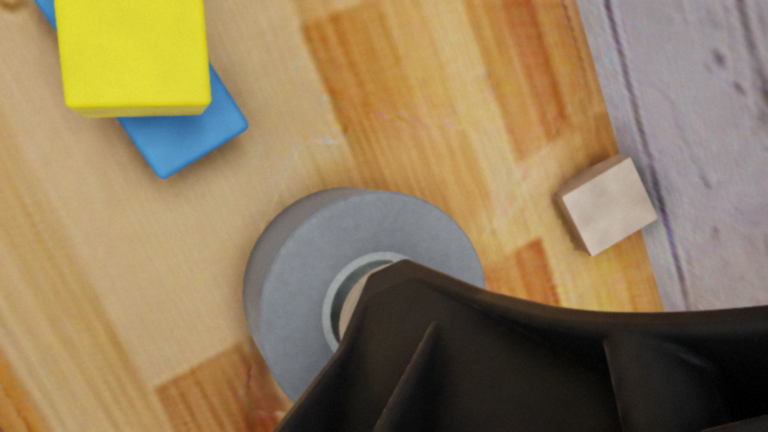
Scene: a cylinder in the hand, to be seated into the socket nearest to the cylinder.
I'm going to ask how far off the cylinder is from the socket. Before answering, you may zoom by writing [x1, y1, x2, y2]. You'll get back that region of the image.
[220, 180, 470, 430]
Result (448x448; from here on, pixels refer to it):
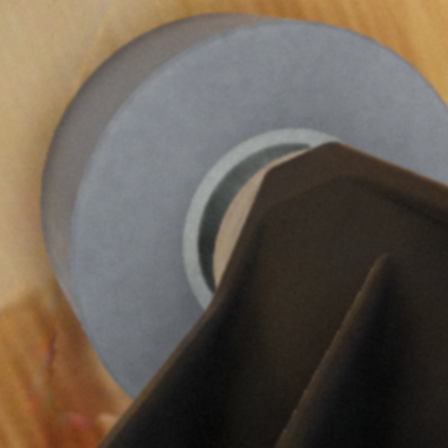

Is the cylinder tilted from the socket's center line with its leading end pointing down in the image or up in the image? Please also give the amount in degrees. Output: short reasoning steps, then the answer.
Leading end at (306, 248)
10 mm back along its center line: (340, 269)
If it were straight, that would be at (331, 265)
The difference has a component of 5.2 px down in the image
At about 6.96 px/mm, that's 5.2 / 6.96 = 0.7 mm
Its rear end leans asin(0.7 / 10) = 4° that way, so its leading end points up in the image
Answer: Up, 4°

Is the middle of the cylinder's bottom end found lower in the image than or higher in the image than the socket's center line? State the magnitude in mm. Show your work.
Leading end at (306, 248), socket at (289, 237)
Gap along the axis ≈ 21.0 mm
Pushed straight in, it lands at (261, 217)
Its miss has a component of 21.6 px up in the image
Scale that way ≈ 5.83 px/mm
Offset = 21.6 / 5.83 = 3.7 mm
Answer: Higher, 3.7 mm

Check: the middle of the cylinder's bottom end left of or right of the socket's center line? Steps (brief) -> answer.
Leading end at (306, 248), socket at (289, 237)
Gap along the axis ≈ 21.0 mm
Pushed straight in, it lands at (261, 217)
Its miss has a component of 28.5 px left
Scale that way ≈ 5.62 px/mm
Offset = 28.5 / 5.62 = 5.1 mm
Answer: Left

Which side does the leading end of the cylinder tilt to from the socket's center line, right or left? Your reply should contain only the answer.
Left

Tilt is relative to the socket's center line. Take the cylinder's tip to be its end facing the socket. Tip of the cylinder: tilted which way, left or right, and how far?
8° to the left
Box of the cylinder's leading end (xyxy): [212, 148, 391, 346]
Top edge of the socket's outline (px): (289, 143)
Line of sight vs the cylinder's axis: 35°
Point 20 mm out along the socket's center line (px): (334, 267)
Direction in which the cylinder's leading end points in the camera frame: [-0.48, -0.15, 0.87]
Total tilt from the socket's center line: 9°
